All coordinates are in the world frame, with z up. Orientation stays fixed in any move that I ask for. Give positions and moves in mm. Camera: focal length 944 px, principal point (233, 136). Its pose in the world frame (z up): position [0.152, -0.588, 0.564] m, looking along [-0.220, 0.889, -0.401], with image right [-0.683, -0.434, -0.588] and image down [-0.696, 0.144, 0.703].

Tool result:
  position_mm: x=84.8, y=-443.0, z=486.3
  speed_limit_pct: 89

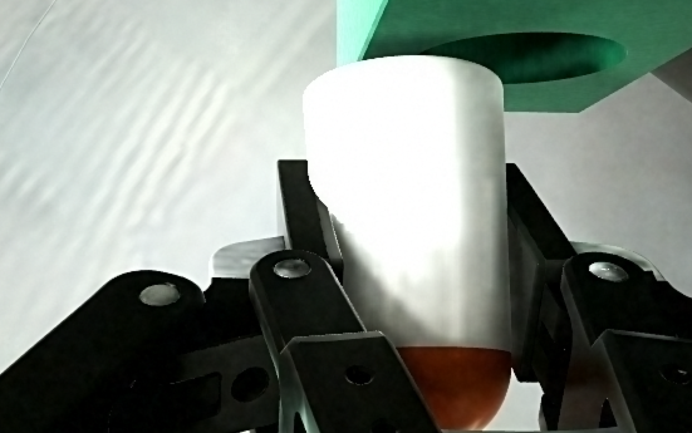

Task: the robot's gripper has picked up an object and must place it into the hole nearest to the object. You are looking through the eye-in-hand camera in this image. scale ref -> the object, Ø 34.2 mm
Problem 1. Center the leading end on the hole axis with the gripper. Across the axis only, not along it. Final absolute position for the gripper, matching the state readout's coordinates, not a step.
x=72.9, y=-455.0, z=476.5
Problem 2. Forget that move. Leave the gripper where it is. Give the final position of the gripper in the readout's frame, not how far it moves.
x=84.8, y=-443.0, z=486.3
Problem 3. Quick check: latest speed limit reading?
89%
